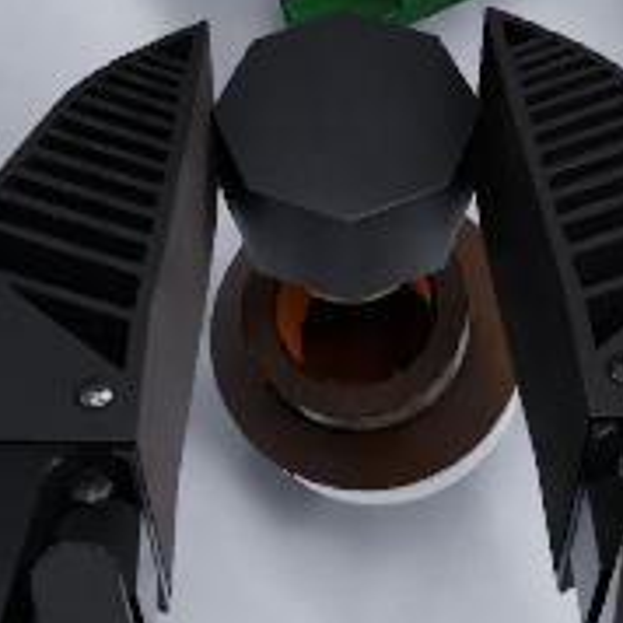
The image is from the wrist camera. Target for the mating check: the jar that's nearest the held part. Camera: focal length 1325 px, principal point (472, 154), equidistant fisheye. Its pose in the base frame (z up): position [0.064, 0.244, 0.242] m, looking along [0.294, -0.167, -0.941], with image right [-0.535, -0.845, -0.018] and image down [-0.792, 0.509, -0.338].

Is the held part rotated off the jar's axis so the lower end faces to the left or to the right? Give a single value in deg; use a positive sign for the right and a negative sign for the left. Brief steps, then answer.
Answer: Lower end at (350, 242)
20 mm back along its center line: (347, 154)
If it were straight, that would be at (333, 197)
The difference has a component of 12.0 px to the right
At about 8.14 px/mm, that's 12.0 / 8.14 = 1.5 mm
Its tail end leans asin(1.5 / 20) = 4° that way, so its lower end points to the left
Answer: -4
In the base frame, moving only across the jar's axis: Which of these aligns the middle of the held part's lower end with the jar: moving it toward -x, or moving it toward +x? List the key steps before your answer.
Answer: Move to the right ≈ -1.6 mm, along [-0.54, -0.84, 0.00]
Move toward the bottom of the picture ≈ 4.0 mm, along [-0.84, 0.54, 0.00]
x: -1.6 × -0.54 + 4.0 × -0.84 = -2.5 mm
Answer: -x
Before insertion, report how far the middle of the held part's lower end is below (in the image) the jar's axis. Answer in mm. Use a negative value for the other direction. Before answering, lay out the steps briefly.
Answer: Lower end at (350, 242), jar at (352, 305)
Gap along the axis ≈ 19.8 mm
Pushed straight in, it lands at (364, 279)
Its miss has a component of 26.3 px toward the top of the picture
Scale that way ≈ 6.51 px/mm
Offset = 26.3 / 6.51 = 4.0 mm
Answer: -4.0
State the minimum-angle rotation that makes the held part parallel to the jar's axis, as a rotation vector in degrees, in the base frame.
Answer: [-13, -12, 0]
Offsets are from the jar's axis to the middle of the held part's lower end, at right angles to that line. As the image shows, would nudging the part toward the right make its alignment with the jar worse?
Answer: Yes
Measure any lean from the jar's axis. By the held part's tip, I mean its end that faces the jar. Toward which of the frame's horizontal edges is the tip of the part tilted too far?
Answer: Toward the bottom edge
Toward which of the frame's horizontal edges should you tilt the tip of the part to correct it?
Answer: Toward the top edge
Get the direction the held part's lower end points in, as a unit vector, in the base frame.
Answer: [-0.21, 0.22, -0.95]
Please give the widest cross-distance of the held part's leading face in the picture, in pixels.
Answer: 148 px
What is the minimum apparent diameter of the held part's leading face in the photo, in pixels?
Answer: 124 px
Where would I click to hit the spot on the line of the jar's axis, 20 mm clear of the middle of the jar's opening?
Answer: (337, 271)
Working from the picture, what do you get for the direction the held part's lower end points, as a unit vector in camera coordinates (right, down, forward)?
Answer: [-0.06, 0.60, 0.80]
